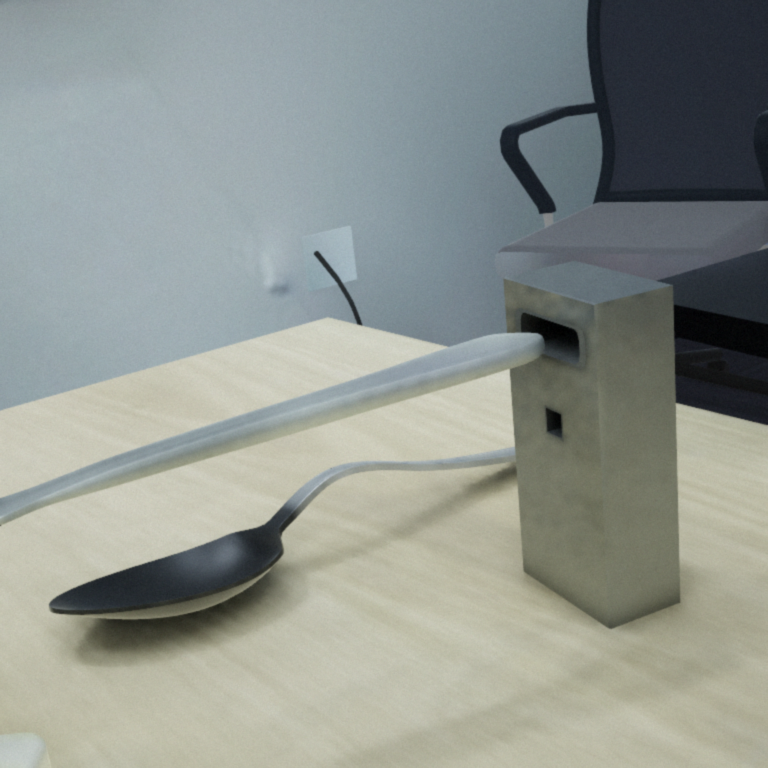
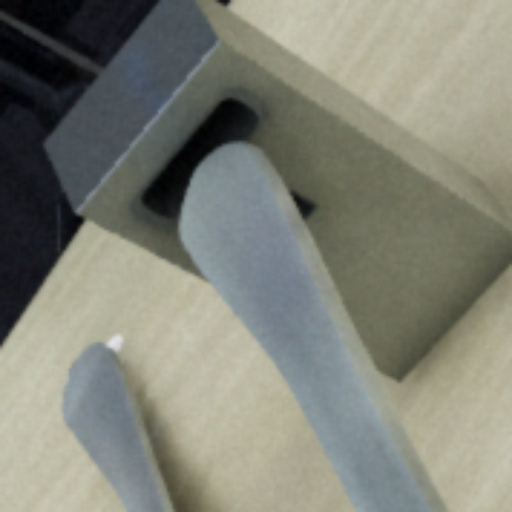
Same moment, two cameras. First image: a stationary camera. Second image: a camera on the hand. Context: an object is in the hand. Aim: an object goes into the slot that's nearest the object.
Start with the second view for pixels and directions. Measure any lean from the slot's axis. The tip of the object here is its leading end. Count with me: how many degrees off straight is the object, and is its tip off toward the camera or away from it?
3 degrees, toward the camera.
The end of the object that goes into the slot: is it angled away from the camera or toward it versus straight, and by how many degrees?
Toward the camera, 3°
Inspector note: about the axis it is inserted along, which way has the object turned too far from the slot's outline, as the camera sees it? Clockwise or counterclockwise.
counterclockwise
